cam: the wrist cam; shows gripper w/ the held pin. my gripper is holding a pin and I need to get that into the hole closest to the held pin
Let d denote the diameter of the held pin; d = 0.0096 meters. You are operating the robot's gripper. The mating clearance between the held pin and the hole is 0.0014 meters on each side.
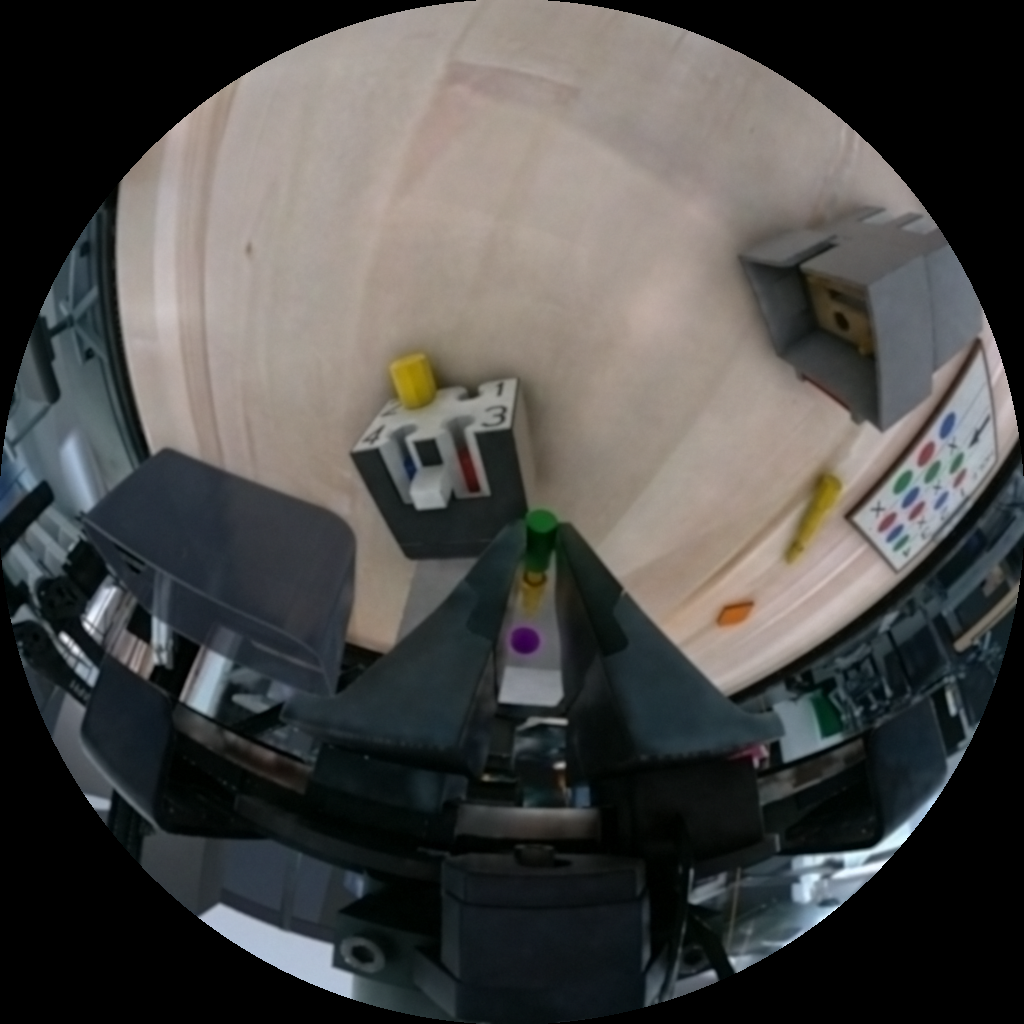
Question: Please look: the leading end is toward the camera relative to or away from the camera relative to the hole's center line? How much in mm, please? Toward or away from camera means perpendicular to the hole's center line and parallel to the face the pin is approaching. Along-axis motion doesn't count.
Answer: away, 1.8 mm

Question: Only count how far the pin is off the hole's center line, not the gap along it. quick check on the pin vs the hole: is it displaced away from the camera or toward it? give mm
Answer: away from the camera, 1.8 mm

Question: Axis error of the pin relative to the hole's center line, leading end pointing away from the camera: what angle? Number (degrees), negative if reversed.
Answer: 0

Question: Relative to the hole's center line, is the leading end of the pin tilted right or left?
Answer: right
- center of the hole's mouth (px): (524, 640)
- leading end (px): (529, 617)
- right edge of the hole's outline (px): (538, 644)
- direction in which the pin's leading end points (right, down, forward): [-0.03, 0.73, 0.68]
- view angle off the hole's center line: 26 degrees
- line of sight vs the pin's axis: 30 degrees
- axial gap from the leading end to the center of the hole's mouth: 18.0 mm
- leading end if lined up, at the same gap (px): (530, 622)
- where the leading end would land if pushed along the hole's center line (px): (523, 636)
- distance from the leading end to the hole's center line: 2.0 mm
